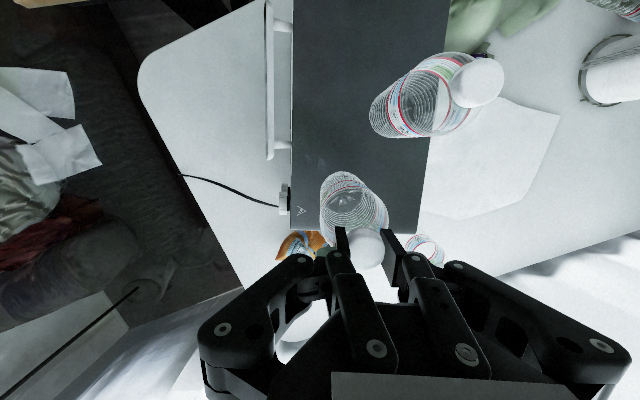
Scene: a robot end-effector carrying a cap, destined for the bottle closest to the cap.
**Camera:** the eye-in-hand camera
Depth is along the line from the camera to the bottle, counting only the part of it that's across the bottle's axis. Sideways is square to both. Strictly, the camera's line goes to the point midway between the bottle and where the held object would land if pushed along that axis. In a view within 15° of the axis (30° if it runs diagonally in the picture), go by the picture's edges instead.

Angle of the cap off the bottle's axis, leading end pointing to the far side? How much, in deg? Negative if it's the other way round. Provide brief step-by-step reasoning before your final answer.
If it were straight, the cap would be seen about 26° from end-on
It's seen about 35° from end-on
Its tail end leans 35 - 26 = 9° to the far side, so its leading end points to the near side
Answer: -9

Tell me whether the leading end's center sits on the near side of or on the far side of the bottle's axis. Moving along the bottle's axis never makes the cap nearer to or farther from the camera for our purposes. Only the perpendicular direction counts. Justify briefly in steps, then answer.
Leading end at (362, 244), bottle at (360, 237)
Gap along the axis ≈ 20.4 mm
Pushed straight on, it lands at (358, 233)
Its miss has a component of 4.3 px to the near side
Scale that way ≈ 1.22 px/mm
Offset = 4.3 / 1.22 = 3.5 mm
Answer: near side

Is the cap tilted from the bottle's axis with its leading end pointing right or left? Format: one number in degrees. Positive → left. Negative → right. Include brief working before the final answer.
Leading end at (362, 244)
10 mm back along its center line: (364, 253)
If it were straight, that would be at (364, 251)
The difference has a component of 1.0 px left
At about 1.57 px/mm, that's 1.0 / 1.57 = 0.6 mm
Its tail end leans asin(0.6 / 10) = 3° that way, so its leading end points right
Answer: -3

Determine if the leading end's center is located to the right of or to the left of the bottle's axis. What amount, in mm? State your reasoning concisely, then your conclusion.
Leading end at (362, 244), bottle at (360, 237)
Gap along the axis ≈ 20.4 mm
Pushed straight on, it lands at (358, 233)
Its miss has a component of 0.5 px left
Scale that way ≈ 1.31 px/mm
Offset = 0.5 / 1.31 = 0.4 mm
Answer: 0.4 mm left
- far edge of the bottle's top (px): (366, 252)
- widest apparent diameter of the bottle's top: 37 px
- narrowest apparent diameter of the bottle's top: 33 px
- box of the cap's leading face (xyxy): [342, 227, 382, 260]
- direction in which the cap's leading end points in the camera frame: [0.01, -0.40, 0.92]
